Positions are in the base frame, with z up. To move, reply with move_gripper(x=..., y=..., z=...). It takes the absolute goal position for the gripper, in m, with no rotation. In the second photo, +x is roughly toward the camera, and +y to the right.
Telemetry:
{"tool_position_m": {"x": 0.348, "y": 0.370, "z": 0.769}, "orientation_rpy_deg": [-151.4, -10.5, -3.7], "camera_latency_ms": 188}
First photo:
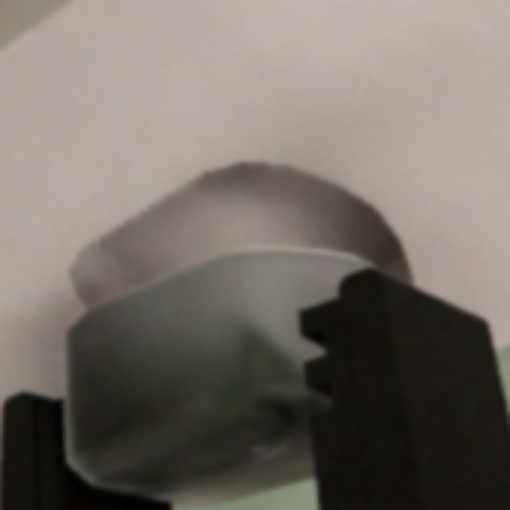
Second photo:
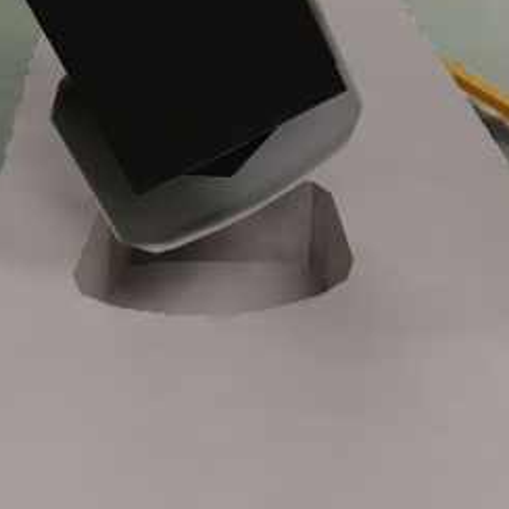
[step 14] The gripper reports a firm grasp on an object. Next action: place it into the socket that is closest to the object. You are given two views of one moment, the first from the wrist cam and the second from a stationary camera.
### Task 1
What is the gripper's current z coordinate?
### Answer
0.769 m

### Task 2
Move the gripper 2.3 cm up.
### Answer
move_gripper(x=0.348, y=0.370, z=0.792)

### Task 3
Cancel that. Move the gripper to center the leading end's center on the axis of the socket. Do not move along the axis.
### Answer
move_gripper(x=0.346, y=0.367, z=0.769)
